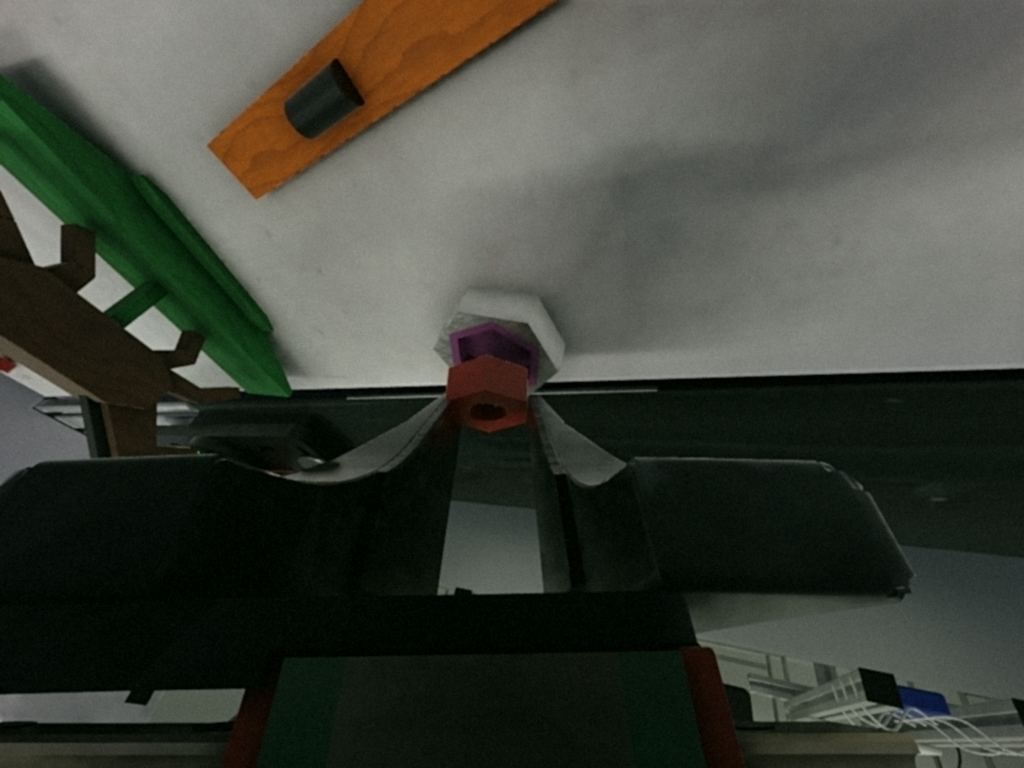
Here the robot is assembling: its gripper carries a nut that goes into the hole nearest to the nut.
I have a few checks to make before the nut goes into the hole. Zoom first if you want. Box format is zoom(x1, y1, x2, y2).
zoom(420, 280, 570, 430)
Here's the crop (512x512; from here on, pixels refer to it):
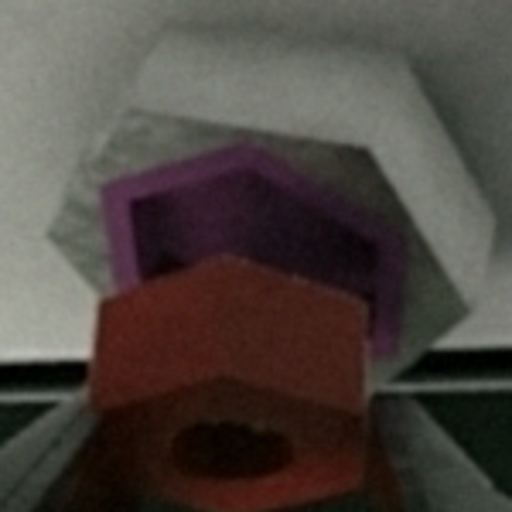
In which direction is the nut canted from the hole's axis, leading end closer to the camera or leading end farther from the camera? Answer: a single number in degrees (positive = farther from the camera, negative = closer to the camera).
-4
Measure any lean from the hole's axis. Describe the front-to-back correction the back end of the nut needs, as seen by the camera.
Leaning toward the camera
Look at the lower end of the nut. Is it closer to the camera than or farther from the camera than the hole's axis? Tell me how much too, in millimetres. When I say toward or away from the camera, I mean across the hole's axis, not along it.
1 mm closer
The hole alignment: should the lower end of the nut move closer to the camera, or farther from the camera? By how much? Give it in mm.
1 mm farther
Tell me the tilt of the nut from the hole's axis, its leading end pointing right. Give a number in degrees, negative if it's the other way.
-15
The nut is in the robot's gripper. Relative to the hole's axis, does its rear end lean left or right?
Right
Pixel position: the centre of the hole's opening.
[253, 272]
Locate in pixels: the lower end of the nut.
[234, 340]
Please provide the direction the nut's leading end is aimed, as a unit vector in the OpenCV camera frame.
[0.00, -0.85, 0.52]
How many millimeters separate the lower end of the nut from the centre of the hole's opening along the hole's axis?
11 mm
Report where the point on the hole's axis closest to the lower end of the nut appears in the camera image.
[228, 342]
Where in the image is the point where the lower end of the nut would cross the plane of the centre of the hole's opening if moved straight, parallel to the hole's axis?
[259, 270]
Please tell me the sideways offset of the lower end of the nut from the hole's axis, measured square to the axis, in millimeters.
1
